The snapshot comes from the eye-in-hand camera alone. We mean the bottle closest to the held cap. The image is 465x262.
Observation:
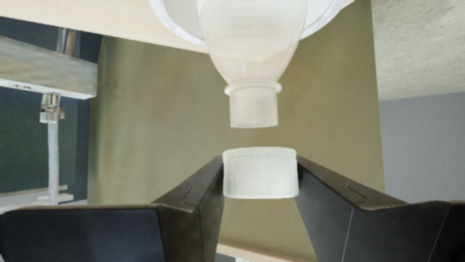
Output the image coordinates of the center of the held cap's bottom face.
[258, 151]
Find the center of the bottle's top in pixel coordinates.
[254, 125]
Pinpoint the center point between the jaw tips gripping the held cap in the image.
[252, 164]
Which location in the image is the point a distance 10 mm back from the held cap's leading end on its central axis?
[259, 174]
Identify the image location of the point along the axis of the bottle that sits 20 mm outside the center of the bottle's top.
[255, 164]
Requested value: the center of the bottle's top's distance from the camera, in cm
11.5 cm
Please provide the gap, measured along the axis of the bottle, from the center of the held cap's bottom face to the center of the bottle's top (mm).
13.4 mm
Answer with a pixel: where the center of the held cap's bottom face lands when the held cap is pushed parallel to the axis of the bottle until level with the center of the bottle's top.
[257, 122]
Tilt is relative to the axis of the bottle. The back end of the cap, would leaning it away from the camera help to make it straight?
Yes
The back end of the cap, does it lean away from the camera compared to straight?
No
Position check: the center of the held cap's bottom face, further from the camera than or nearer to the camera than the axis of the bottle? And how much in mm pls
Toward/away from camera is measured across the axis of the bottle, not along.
Hard to tell from this view: somewhere between 21.0 mm nearer and 0.0 mm. I'd look again from closer, or from another side.
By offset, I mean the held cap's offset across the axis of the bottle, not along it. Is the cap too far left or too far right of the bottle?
right
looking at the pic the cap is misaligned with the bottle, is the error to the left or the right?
to the right
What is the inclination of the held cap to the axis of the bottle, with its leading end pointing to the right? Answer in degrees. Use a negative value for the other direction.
0
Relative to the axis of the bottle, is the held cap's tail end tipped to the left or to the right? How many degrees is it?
0°
